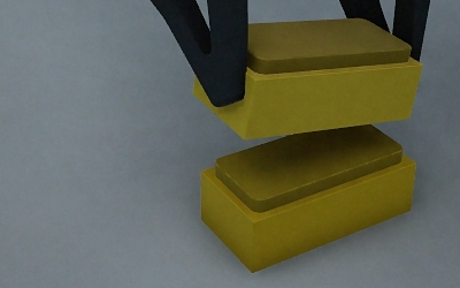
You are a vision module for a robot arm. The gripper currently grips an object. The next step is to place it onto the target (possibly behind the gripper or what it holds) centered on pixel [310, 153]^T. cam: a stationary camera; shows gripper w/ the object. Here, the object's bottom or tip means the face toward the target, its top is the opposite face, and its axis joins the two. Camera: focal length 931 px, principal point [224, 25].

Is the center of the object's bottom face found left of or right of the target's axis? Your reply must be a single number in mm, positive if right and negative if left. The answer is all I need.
-3

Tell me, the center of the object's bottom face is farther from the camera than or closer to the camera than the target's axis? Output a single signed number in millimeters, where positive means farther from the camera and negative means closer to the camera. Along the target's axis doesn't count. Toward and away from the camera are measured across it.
2

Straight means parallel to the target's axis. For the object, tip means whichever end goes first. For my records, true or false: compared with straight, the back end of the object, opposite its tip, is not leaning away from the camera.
False

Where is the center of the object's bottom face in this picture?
[302, 106]

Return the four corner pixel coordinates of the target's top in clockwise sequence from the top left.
[210, 159], [356, 112], [408, 148], [256, 202]

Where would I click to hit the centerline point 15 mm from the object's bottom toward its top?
[311, 63]

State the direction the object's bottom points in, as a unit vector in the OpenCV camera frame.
[-0.16, 0.93, 0.34]

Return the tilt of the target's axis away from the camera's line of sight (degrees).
58

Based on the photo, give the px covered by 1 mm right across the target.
3.1

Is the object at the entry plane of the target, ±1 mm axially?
No

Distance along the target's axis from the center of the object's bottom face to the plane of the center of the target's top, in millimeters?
16 mm

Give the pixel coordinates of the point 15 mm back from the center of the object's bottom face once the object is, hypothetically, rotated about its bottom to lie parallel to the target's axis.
[304, 64]

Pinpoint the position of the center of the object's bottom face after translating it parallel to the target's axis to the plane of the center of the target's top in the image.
[300, 150]
